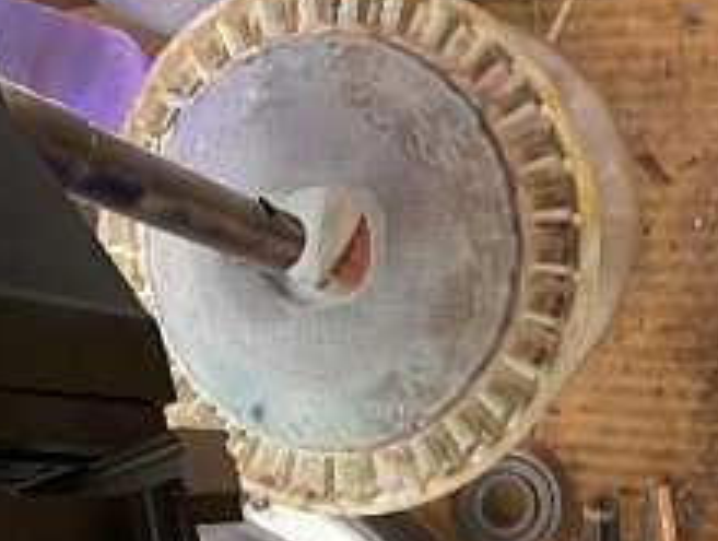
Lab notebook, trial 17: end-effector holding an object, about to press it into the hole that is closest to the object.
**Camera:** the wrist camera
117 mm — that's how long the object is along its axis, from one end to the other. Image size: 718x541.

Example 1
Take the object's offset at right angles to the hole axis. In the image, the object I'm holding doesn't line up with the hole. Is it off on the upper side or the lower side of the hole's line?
upper

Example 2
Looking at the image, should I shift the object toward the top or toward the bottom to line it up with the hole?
Shift it toward the bottom of the image.

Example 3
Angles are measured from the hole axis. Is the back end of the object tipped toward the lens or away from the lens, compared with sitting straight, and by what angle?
Away from the lens, 5°

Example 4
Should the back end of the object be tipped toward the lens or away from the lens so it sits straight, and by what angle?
Toward the lens, 5°

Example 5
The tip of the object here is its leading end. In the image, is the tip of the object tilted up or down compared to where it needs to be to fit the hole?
down

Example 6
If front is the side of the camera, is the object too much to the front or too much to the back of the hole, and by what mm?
Too much to the back, 6.7 mm.

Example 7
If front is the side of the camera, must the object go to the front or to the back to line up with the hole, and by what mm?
To the front, 6.7 mm.
